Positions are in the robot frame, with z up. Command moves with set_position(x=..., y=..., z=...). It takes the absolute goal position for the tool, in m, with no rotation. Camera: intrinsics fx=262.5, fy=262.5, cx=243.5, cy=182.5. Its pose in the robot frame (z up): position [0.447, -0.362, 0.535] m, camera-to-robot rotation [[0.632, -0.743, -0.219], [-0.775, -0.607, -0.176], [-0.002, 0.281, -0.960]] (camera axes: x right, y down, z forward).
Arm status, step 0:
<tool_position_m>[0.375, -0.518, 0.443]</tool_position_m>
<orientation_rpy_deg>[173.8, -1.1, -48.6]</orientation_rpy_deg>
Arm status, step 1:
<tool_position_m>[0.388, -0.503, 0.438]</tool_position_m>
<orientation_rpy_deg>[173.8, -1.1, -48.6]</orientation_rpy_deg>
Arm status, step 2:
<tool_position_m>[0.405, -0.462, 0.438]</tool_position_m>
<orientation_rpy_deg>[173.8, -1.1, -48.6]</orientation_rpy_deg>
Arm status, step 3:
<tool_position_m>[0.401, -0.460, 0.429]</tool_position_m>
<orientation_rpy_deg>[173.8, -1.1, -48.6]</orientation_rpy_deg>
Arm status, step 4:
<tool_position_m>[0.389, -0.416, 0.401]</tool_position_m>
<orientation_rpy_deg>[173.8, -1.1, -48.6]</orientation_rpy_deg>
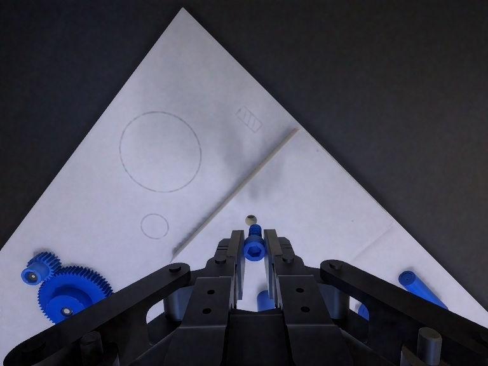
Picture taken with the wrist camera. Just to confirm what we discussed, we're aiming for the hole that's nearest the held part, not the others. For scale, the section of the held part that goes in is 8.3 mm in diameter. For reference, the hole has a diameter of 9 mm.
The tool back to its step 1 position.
set_position(x=0.388, y=-0.503, z=0.438)
